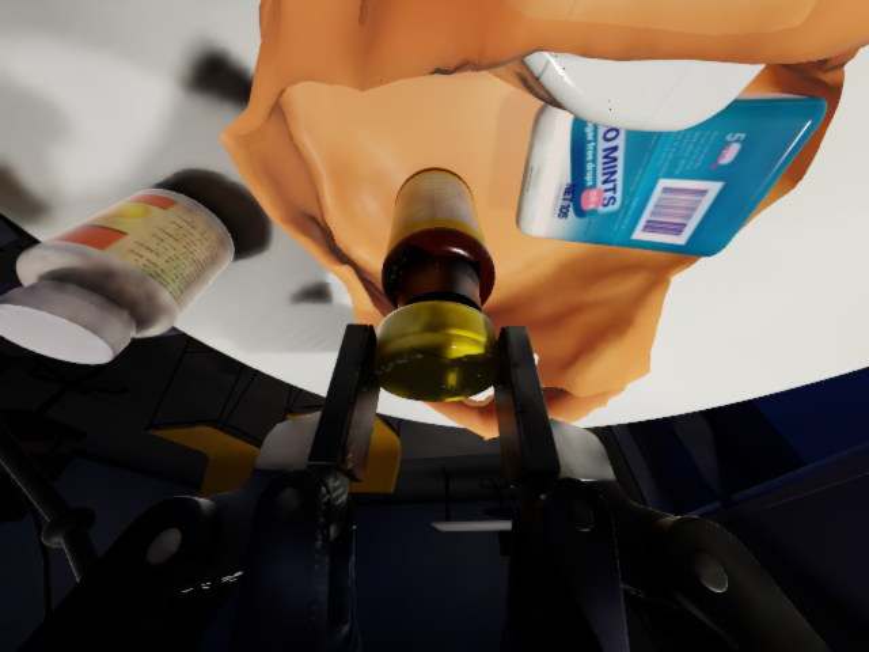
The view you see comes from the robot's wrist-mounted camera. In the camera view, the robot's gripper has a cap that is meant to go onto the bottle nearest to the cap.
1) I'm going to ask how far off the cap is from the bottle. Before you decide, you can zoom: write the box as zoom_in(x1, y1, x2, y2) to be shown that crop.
zoom_in(340, 240, 540, 440)
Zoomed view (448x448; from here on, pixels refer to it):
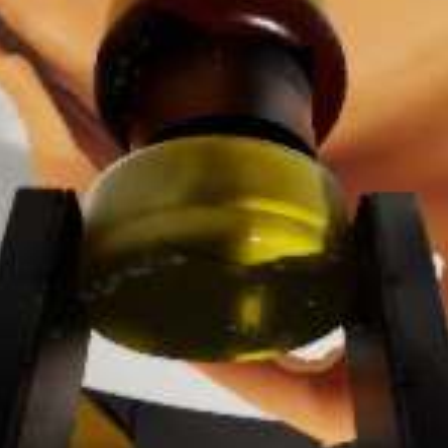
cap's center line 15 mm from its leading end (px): (216, 313)
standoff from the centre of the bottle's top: 9 mm
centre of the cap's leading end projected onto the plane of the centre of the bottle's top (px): (213, 179)
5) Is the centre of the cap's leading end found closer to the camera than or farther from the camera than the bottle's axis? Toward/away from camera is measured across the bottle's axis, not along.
closer
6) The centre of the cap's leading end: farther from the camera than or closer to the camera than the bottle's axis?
closer
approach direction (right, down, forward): [-0.02, -0.73, 0.69]
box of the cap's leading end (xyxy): [83, 136, 345, 284]
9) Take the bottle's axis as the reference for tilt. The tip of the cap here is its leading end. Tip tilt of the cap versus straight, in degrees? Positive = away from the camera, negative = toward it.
-7°
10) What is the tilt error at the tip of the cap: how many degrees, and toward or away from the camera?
7° toward the camera
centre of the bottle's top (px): (224, 190)
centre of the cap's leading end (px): (215, 223)
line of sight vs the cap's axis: 56°
